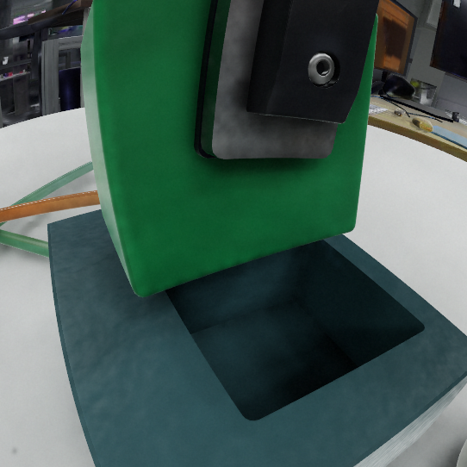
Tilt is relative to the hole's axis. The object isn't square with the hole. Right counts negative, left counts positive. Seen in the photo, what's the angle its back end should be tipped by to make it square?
-8.0°
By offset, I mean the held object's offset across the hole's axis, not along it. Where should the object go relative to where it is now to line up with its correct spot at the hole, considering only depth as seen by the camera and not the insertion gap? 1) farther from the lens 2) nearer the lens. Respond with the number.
2
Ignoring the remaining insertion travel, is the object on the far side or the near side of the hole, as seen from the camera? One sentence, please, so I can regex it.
It is on the far side.
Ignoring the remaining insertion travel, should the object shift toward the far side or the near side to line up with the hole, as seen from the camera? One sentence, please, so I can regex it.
It should shift toward the near side.
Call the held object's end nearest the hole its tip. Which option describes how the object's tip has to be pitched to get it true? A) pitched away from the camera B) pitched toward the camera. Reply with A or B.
A
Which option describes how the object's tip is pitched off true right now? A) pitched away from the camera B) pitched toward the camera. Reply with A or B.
B
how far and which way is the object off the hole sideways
19.7 mm left
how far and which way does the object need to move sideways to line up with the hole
19.7 mm right
